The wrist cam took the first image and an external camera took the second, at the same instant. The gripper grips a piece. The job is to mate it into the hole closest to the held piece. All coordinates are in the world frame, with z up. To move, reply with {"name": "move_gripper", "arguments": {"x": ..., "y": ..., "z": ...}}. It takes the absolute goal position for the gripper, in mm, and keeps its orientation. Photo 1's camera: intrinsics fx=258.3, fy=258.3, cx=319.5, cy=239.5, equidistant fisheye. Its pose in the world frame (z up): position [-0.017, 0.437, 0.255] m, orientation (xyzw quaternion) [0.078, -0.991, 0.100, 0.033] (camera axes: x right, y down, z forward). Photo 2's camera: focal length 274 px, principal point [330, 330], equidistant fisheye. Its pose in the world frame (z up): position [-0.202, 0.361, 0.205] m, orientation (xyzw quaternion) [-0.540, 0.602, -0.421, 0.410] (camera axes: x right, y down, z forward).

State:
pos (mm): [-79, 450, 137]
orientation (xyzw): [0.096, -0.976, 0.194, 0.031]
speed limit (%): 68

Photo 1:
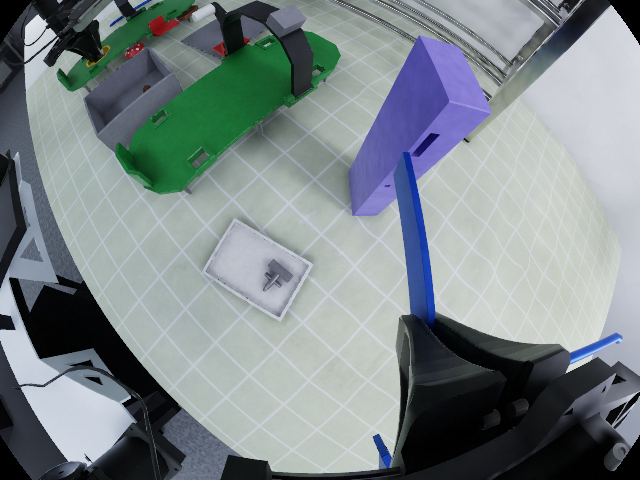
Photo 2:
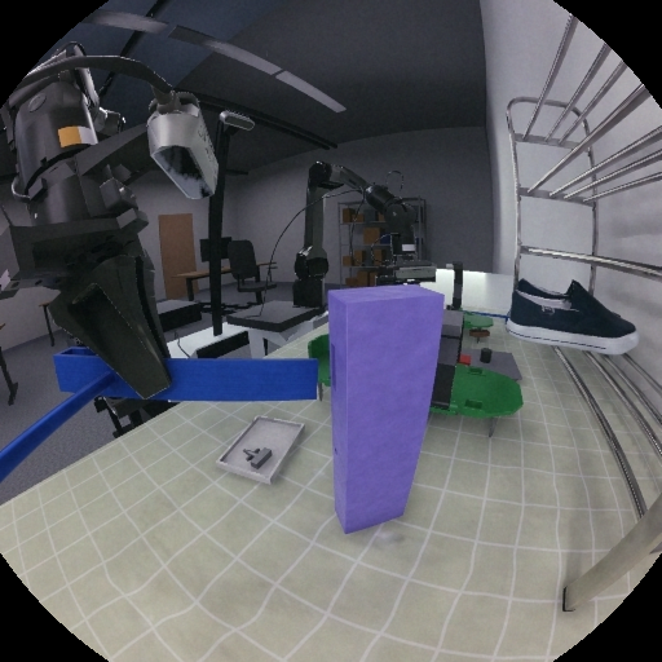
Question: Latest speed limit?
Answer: 68%
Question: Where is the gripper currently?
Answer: [-79, 450, 137]
